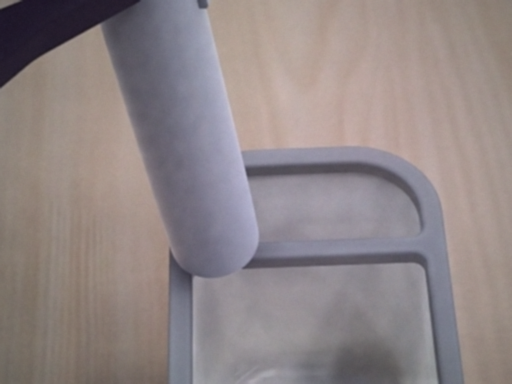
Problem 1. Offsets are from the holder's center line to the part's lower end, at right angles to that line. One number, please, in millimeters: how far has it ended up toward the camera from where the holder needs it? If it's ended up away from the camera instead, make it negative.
+18 mm
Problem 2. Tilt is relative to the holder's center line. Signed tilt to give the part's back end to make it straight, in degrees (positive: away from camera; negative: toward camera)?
+5°
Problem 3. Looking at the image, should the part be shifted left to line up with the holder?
No
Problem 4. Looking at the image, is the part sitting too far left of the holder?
Yes
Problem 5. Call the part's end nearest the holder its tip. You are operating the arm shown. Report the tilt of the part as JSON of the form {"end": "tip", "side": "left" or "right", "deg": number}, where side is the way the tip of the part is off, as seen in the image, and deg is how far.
{"end": "tip", "side": "right", "deg": 6}
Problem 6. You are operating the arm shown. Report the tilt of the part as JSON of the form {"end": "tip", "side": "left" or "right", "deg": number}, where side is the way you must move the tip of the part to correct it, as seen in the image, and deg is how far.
{"end": "tip", "side": "left", "deg": 6}
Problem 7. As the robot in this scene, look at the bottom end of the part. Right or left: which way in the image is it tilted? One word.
right
